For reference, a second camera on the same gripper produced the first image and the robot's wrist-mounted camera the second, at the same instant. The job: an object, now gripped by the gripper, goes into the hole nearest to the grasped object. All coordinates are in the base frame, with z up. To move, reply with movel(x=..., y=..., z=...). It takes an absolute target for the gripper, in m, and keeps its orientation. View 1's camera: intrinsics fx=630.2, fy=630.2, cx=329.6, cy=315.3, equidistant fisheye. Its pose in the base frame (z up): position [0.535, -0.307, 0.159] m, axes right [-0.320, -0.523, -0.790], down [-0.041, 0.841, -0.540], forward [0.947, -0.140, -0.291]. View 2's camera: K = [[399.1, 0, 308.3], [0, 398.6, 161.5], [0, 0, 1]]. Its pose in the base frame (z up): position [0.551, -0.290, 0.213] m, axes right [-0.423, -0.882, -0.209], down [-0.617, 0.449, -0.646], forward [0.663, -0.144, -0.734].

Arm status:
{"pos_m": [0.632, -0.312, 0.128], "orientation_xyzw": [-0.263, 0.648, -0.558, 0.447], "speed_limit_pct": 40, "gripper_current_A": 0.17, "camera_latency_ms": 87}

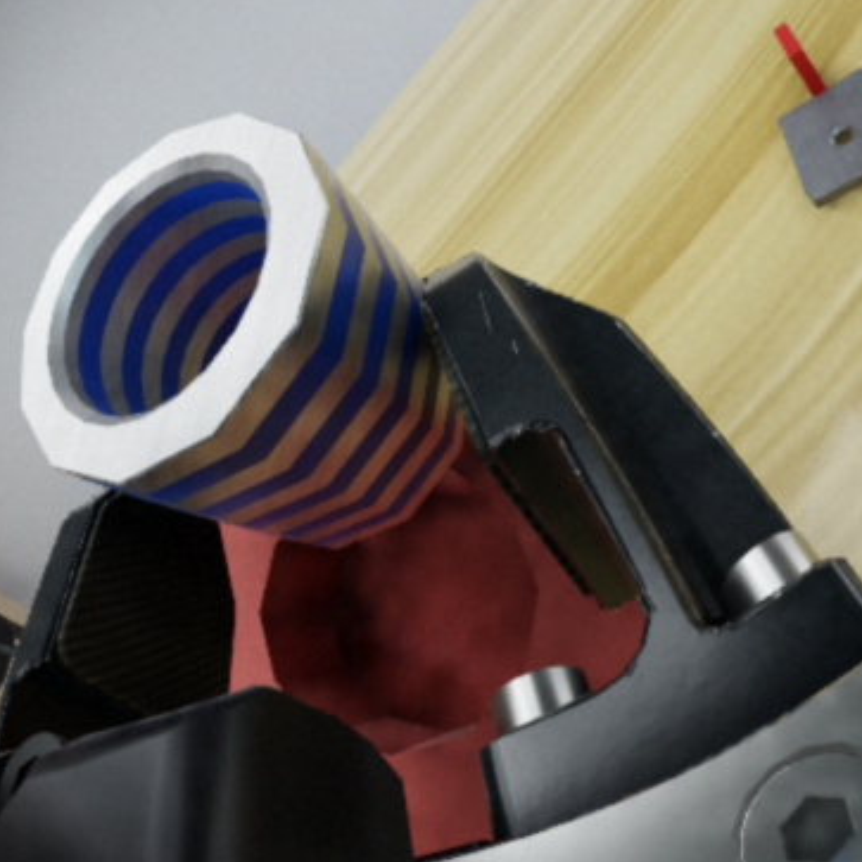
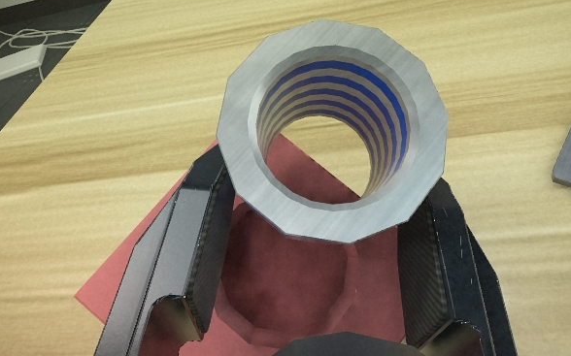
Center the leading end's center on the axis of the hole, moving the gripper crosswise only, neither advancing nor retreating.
movel(x=0.613, y=-0.288, z=0.116)
